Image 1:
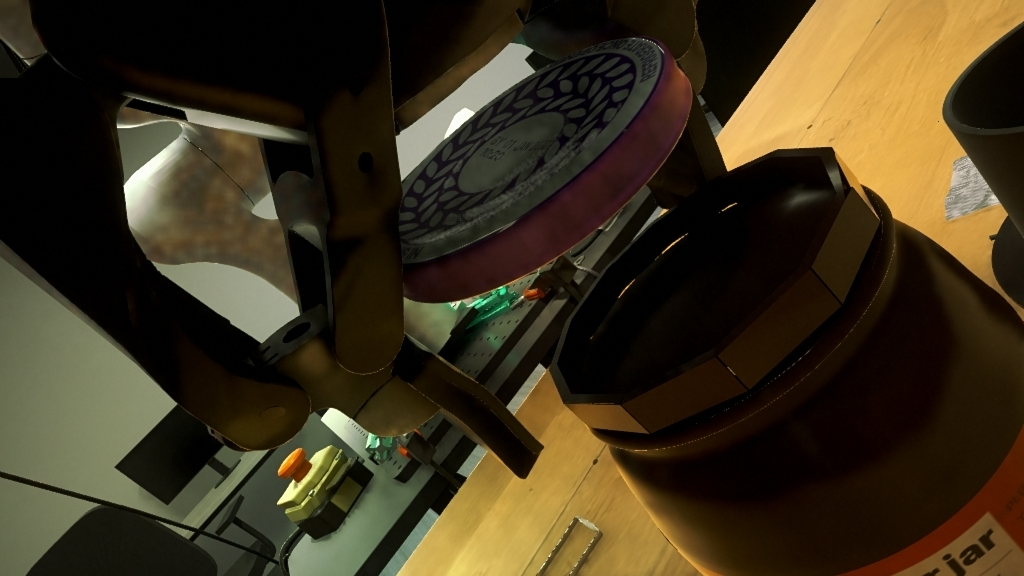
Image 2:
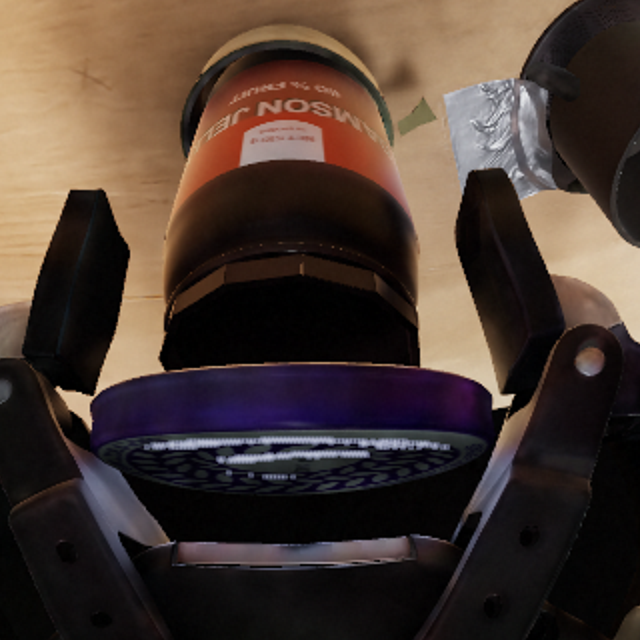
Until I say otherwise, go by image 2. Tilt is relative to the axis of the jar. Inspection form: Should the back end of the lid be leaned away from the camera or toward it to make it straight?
The back end should be leaned 18° toward the camera.
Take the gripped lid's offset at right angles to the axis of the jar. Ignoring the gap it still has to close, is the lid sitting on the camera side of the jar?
Yes
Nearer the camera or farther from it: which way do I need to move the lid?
Farther from it.
